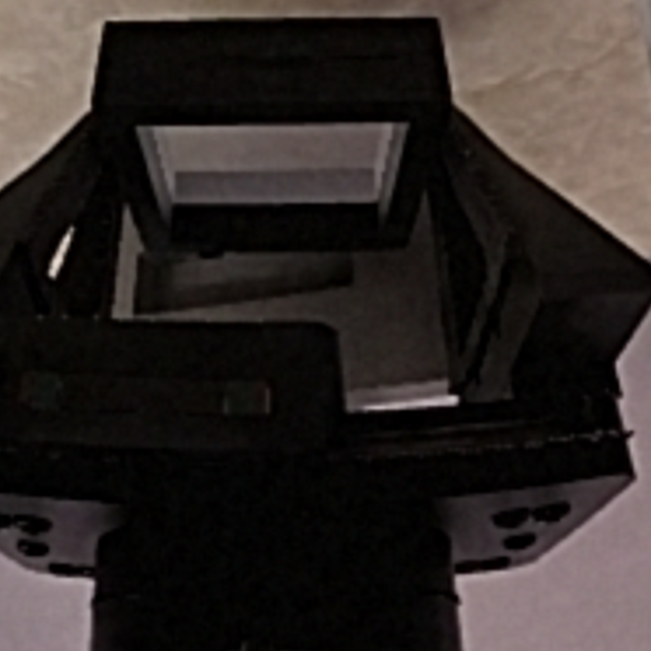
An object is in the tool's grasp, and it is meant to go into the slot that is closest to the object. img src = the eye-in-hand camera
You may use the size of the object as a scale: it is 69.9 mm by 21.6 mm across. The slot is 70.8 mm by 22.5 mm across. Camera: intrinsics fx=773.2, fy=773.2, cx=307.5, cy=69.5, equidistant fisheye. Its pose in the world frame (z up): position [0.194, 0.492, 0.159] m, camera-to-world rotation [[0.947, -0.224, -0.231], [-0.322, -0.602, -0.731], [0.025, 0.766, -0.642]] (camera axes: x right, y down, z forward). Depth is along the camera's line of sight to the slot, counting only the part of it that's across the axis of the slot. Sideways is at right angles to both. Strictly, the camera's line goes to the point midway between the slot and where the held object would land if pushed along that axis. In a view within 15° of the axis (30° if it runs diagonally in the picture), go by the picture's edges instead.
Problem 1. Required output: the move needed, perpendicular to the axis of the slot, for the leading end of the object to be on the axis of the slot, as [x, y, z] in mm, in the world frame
[-20.1, 0.0, 2.7]
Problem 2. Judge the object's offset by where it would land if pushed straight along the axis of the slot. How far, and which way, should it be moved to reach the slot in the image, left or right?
17.7 mm left
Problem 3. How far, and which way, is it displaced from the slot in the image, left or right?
17.7 mm right
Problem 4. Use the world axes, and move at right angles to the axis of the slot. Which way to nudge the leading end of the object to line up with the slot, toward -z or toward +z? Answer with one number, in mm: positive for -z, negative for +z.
-2.7
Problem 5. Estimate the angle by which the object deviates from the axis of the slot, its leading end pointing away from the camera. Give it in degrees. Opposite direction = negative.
14.4
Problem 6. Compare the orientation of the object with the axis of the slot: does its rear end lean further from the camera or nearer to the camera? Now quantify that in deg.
14.4° nearer
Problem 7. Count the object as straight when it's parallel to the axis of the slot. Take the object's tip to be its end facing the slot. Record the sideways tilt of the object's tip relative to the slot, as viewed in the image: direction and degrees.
Left, 14.3°
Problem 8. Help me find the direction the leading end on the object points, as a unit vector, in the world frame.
[-0.34, -0.94, -0.05]
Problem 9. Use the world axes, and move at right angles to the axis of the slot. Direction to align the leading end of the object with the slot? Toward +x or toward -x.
-x
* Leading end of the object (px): (275, 218)
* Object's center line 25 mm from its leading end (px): (274, 172)
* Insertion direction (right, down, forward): [0.32, 0.60, 0.73]
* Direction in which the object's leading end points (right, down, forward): [-0.02, 0.61, 0.79]
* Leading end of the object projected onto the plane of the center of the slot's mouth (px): (300, 250)
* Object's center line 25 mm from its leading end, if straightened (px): (239, 172)
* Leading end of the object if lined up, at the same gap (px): (207, 238)
